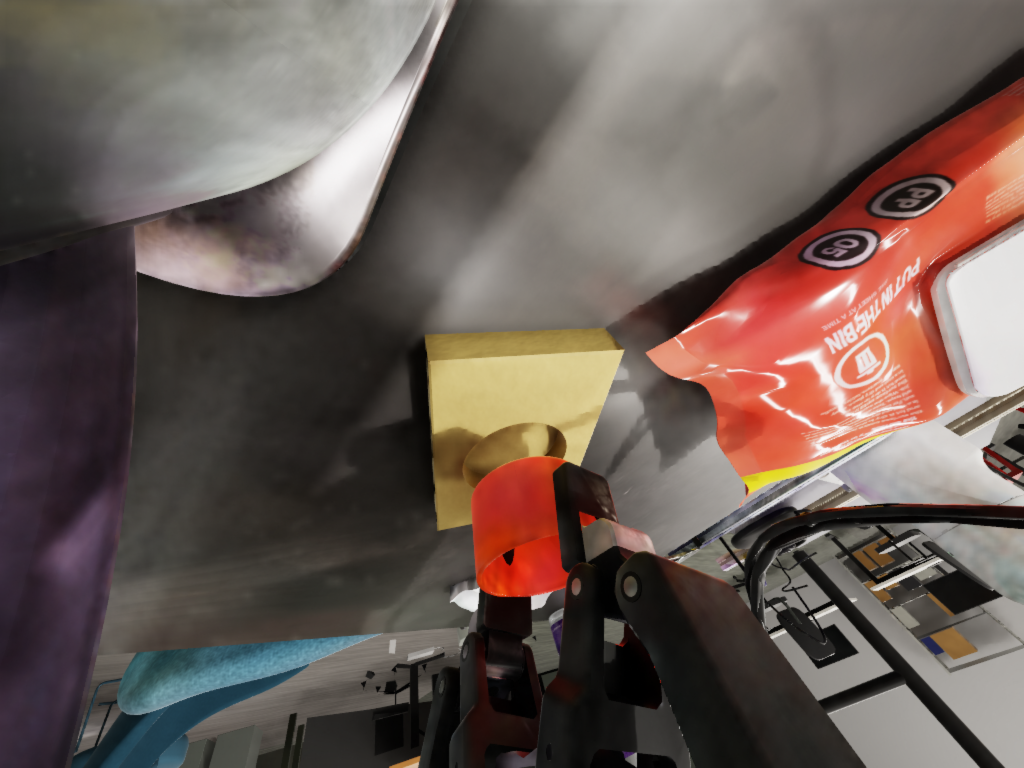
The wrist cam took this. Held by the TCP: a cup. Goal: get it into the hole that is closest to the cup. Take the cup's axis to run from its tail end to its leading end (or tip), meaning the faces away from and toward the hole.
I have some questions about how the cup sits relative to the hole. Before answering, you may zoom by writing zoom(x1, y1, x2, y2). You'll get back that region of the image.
zoom(390, 390, 610, 610)
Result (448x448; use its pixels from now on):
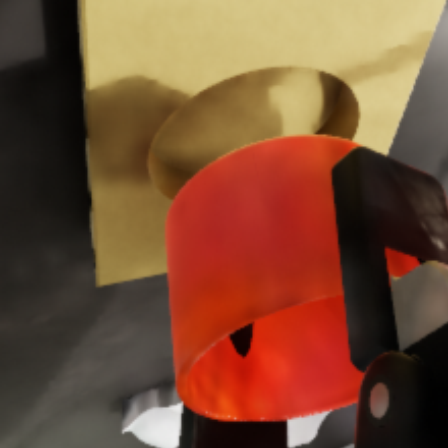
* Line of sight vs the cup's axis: 58 degrees

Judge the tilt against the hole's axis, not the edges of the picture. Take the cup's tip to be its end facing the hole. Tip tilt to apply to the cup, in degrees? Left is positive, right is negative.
+4°

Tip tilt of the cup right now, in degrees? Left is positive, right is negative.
-4°

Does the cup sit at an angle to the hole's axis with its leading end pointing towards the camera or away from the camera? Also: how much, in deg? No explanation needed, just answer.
Away, 2 degrees

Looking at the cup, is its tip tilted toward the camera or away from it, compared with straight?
away
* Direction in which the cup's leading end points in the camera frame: [-0.19, -0.62, 0.76]
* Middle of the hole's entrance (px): (257, 144)
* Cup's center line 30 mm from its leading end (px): (313, 340)
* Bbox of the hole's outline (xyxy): [147, 66, 359, 210]
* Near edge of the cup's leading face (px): (256, 136)
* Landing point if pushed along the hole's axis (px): (258, 144)
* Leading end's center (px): (278, 202)
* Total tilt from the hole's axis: 5 degrees
